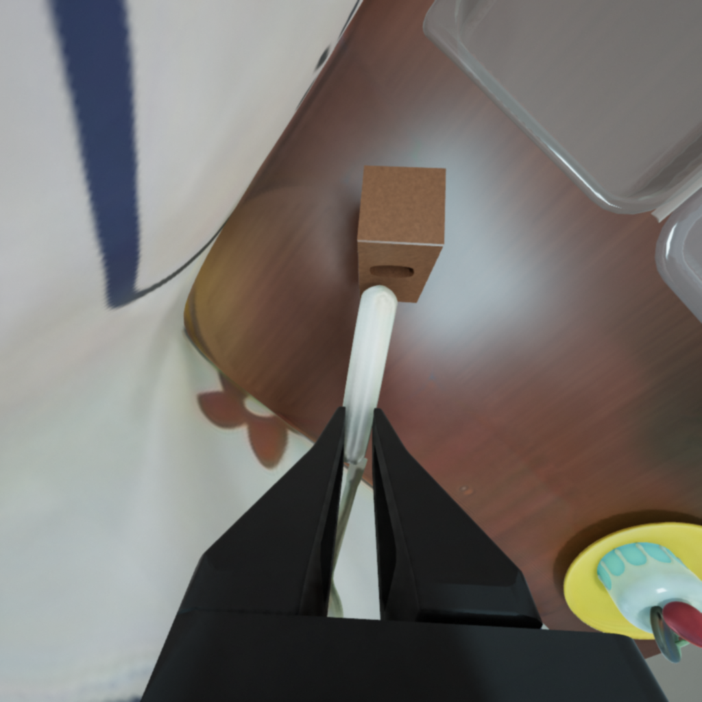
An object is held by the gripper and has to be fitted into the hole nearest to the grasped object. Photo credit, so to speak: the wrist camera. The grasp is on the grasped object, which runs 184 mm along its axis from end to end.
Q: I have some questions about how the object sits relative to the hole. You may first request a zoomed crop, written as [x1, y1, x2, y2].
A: [290, 240, 500, 450]
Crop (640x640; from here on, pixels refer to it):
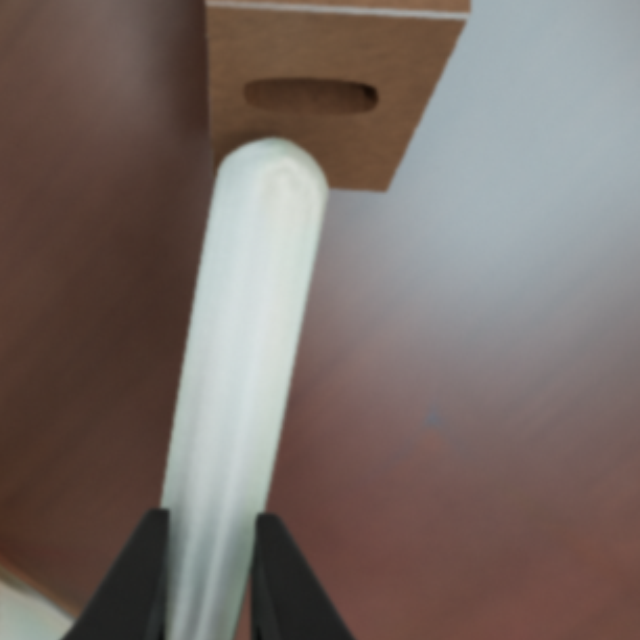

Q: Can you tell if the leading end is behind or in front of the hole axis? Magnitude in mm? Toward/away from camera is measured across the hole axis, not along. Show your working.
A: Leading end at (280, 143), hole at (310, 97)
Gap along the axis ≈ 6.0 mm
Pushed straight in, it lands at (282, 108)
Its miss has a component of 11.9 px away from the viewer
Scale that way ≈ 3.11 px/mm
Offset = 11.9 / 3.11 = 3.8 mm
Answer: 3.8 mm behind

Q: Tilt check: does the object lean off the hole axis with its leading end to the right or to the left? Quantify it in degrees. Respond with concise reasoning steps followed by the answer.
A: Leading end at (280, 143)
50 mm back along its center line: (218, 458)
If it were straight, that would be at (257, 463)
The difference has a component of 39.0 px to the left
At about 6.93 px/mm, that's 39.0 / 6.93 = 5.6 mm
Its back end leans asin(5.6 / 50) = 6° that way, so its leading end points to the right
Answer: 6 degrees right

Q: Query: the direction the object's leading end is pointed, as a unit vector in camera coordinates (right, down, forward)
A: [0.20, -0.96, 0.21]

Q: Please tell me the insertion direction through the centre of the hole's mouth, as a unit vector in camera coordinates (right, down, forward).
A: [0.09, -0.97, 0.21]

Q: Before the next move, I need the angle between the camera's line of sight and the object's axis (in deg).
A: 64

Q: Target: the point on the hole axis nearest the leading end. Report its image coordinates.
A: (308, 133)
